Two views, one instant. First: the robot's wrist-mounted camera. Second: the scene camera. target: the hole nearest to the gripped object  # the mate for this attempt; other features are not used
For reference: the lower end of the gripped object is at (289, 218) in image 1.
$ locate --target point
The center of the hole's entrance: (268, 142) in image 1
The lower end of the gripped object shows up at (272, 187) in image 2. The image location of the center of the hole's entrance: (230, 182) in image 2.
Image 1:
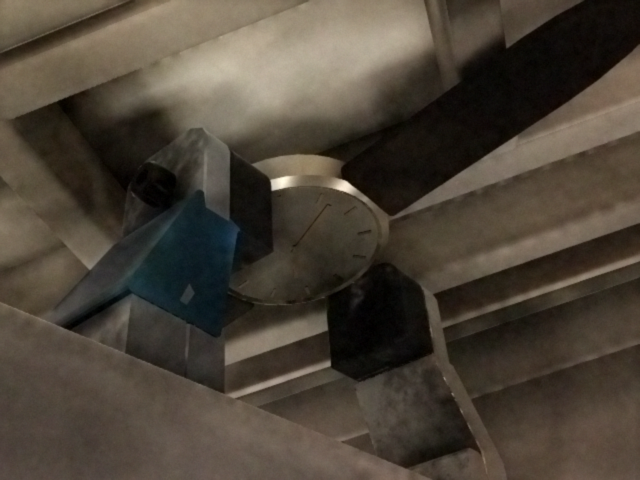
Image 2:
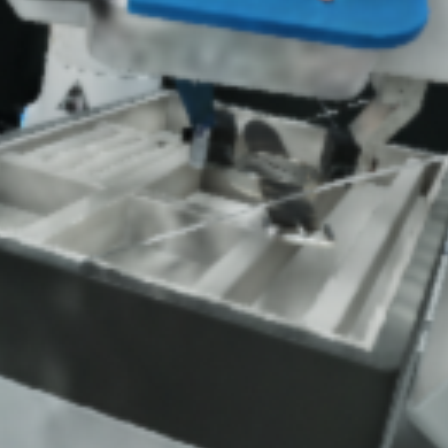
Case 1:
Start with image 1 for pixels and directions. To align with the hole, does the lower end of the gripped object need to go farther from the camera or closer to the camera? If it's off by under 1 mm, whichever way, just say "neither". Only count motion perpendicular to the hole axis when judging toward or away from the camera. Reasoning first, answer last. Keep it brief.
Image 1: leading end at (289, 218), hole at (268, 142)
Image 2: leading end at (272, 187), hole at (230, 182)
Let g be the gap along the axis, d the offset away from image 1's camera, and s the offset to the right in image 1
s ≈ 0.6 mm
In image 1 it looks 14.4 mm out along the axis: 0.65 g + 0.76 d = 14.4
In image 2 it looks 1.0 mm out along the axis: 0.96 g - 0.12 d + 0.24 s = 1.0
Solving: g = 2.9 mm, d = 16.4 mm
So: closer
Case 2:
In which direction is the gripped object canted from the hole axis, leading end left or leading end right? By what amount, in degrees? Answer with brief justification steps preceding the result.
Leading end at (289, 218)
10 mm back along its center line: (296, 258)
If it were straight, that would be at (298, 258)
The difference has a component of 1.5 px left
At about 5.66 px/mm, that's 1.5 / 5.66 = 0.3 mm
Its tail end leans asin(0.3 / 10) = 2° that way, so its leading end points right
So: right, 2°
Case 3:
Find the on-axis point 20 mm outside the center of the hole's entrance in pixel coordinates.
(287, 226)
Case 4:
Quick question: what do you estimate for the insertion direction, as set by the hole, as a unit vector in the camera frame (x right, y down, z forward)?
[-0.19, -0.73, 0.65]
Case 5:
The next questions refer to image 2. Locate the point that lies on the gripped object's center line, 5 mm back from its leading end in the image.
(274, 174)
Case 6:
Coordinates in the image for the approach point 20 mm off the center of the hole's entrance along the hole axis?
(240, 130)
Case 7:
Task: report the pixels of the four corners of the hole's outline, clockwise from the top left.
(139, 186), (205, 151), (308, 178), (261, 221)
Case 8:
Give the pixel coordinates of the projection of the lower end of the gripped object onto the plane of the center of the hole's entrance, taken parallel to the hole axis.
(270, 195)
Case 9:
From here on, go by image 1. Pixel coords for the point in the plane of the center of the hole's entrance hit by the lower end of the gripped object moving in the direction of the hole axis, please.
(286, 207)
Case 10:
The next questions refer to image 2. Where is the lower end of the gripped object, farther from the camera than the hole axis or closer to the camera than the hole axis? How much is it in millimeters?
closer, 6.2 mm
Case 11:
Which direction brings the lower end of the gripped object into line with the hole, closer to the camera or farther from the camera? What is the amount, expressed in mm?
farther, 6.2 mm
